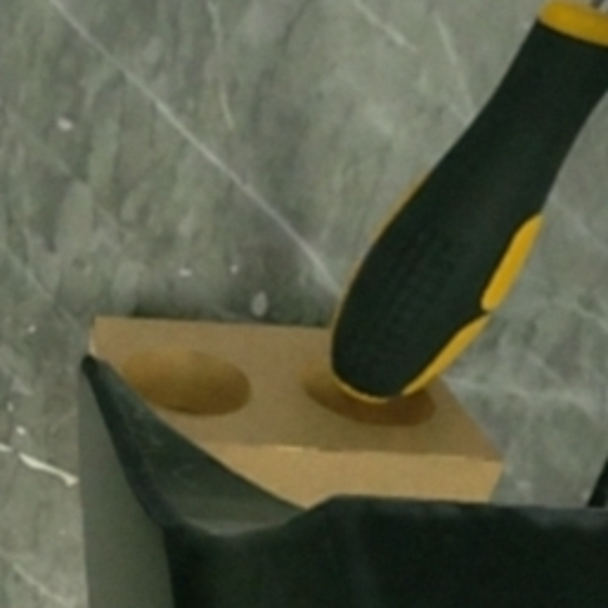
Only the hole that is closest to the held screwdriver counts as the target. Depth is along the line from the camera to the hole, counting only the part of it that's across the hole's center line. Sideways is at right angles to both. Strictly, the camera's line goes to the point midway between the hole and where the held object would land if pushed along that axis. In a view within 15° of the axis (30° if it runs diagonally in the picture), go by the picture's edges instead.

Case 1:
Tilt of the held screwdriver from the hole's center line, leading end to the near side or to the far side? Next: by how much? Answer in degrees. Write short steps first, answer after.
If it were straight, the held screwdriver would be seen about 60° from end-on
It's seen about 57° from end-on
Its tail end leans 60 - 57 = 3° to the near side, so its leading end points to the far side
Answer: Far side, 3°

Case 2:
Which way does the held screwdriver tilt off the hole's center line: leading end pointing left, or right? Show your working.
Leading end at (360, 383)
50 mm back along its center line: (458, 232)
If it were straight, that would be at (416, 215)
The difference has a component of 45.1 px right
At about 4.65 px/mm, that's 45.1 / 4.65 = 9.7 mm
Its tail end leans asin(9.7 / 50) = 11° that way, so its leading end points left
Answer: Left
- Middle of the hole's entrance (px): (364, 389)
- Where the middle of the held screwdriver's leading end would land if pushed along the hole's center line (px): (357, 392)
